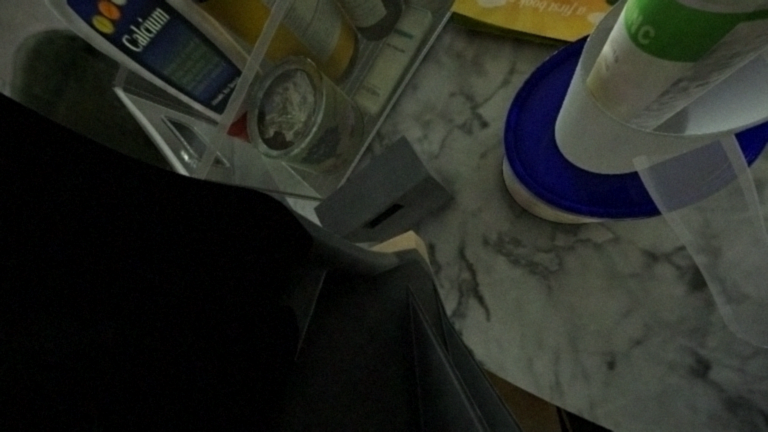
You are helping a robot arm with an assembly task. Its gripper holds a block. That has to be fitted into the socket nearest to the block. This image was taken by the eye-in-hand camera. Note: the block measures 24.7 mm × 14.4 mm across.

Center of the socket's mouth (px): (383, 216)
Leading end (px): (396, 245)
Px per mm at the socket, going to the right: 1.7
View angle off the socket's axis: 74°
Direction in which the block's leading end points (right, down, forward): [-0.13, -0.79, 0.60]
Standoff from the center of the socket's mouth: 20.4 mm

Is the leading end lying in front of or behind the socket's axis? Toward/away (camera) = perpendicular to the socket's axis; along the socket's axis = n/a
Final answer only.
In front

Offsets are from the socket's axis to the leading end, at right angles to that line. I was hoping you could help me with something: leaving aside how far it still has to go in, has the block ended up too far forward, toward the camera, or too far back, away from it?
forward

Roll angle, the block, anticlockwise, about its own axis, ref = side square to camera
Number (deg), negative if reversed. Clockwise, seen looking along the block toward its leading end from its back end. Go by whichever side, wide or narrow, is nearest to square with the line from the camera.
24

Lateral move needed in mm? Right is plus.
1.6 mm

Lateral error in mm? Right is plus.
-1.6 mm

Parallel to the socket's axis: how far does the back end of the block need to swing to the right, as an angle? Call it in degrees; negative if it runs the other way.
16

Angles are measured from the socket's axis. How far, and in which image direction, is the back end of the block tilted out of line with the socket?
16° to the left

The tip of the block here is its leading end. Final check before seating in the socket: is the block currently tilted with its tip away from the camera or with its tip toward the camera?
It is tilted with its tip 23° away from the camera.

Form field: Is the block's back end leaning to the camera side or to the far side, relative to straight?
The back end leans 23° to the camera side.
